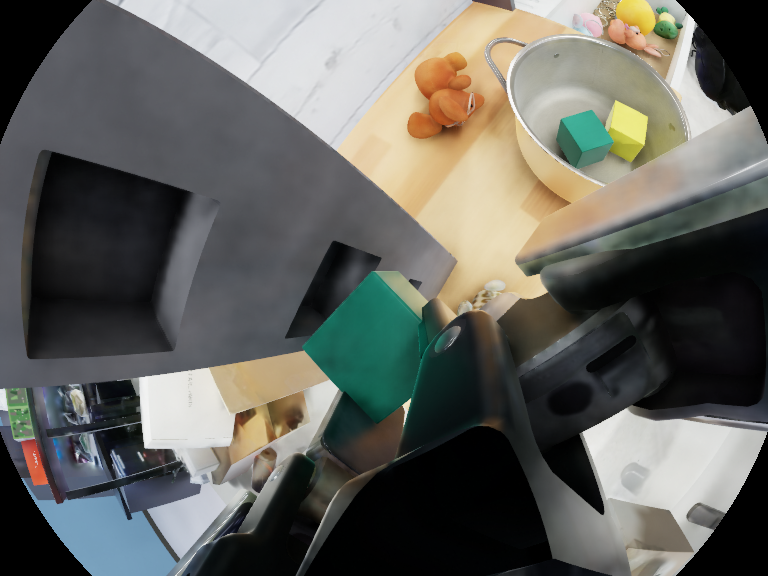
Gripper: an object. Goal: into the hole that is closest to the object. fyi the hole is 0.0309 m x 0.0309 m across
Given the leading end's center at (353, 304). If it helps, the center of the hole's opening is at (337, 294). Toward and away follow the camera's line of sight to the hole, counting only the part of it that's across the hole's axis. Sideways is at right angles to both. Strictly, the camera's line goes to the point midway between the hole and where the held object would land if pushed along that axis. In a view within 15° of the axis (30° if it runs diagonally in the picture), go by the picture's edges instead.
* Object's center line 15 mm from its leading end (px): (388, 341)
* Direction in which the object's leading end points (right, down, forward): [-0.69, -0.71, 0.14]
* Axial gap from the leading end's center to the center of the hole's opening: 6.6 mm
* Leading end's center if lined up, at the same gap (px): (353, 305)
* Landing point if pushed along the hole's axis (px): (338, 293)
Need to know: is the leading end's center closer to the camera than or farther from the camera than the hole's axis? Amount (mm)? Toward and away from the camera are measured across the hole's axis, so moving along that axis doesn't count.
0.2 mm closer
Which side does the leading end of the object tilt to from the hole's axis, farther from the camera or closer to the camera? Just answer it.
Closer
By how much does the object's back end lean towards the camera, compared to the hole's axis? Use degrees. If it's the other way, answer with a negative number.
-15
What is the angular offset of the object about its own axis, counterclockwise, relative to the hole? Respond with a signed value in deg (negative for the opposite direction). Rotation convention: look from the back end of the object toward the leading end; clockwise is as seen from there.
0
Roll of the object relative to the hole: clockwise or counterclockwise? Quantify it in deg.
0°
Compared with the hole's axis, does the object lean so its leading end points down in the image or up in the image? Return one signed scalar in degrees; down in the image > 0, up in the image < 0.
-11
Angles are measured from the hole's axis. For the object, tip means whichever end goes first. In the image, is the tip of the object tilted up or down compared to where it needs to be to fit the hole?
up
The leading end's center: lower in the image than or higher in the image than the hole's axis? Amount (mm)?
0.3 mm higher
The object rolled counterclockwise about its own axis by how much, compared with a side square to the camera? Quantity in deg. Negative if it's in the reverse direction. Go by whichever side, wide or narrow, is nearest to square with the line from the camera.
+20
